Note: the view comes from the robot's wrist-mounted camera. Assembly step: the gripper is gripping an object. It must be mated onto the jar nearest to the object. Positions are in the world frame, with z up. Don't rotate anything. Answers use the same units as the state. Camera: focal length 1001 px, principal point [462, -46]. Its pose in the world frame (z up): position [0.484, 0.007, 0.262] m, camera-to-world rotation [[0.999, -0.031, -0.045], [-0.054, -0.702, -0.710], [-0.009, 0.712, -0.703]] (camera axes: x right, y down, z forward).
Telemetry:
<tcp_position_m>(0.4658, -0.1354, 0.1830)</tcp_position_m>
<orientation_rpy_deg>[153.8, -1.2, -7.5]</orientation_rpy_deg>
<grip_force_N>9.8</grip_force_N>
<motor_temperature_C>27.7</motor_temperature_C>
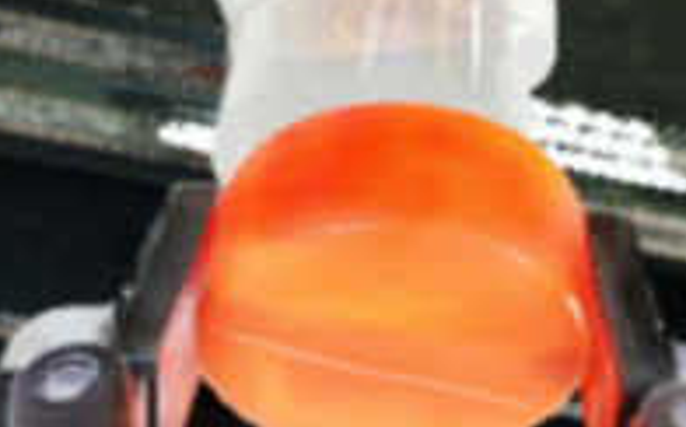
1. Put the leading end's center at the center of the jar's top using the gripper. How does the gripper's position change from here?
(-0.0044, 0.0051, -0.0078)

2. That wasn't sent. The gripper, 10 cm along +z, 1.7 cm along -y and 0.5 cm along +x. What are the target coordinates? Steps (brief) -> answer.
Now at (0.4658, -0.1354, 0.1830)
Move by (0.0050, -0.0170, 0.1000)
x: 0.4658 + 0.0050 = 0.4708
y: -0.1354 - 0.0170 = -0.1524
z: 0.1830 + 0.1000 = 0.2830
Final answer: (0.4708, -0.1524, 0.2830)
